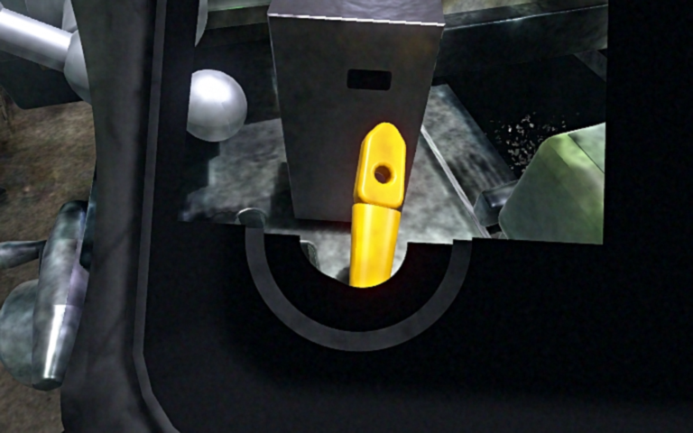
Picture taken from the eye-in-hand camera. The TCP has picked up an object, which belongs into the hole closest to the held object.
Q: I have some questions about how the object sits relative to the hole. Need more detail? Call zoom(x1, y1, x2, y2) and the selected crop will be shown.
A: zoom(250, 20, 520, 290)
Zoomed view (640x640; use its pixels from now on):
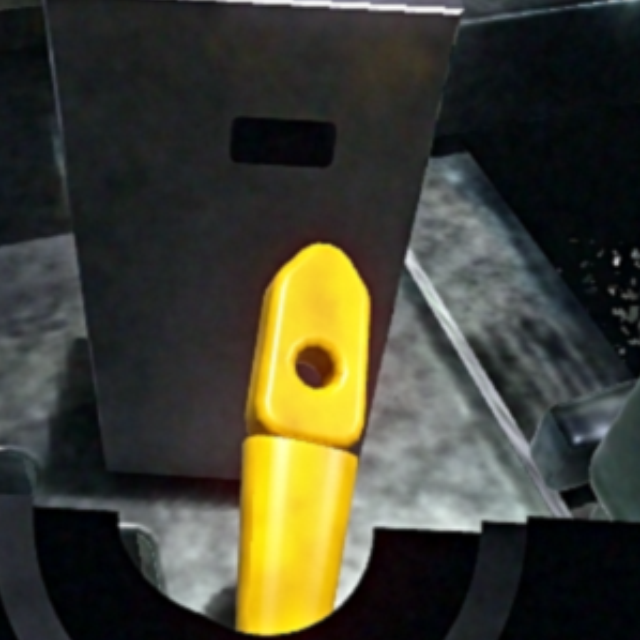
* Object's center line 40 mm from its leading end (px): [289, 556]
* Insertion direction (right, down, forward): [0.06, -0.80, 0.60]
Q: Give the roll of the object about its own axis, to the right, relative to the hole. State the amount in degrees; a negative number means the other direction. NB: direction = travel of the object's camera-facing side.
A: 16
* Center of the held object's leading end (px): [321, 253]
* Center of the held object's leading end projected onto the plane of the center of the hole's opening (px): [321, 165]
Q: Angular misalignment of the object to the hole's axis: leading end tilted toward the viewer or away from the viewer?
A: Toward
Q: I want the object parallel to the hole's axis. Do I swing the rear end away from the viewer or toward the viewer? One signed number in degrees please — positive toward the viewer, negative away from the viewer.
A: 19
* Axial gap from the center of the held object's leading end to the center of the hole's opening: 0.019 m
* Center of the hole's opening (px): [282, 142]
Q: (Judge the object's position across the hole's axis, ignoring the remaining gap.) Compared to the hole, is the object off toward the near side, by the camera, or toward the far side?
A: Toward the far side, 4 mm.
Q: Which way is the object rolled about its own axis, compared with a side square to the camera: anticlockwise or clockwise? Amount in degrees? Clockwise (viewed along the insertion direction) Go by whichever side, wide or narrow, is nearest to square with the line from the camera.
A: Clockwise, 18 degrees
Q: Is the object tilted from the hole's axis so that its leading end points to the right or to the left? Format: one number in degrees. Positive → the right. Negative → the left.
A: 4
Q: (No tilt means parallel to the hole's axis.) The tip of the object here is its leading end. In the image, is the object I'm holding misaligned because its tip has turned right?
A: Yes
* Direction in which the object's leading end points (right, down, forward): [0.12, -0.95, 0.30]
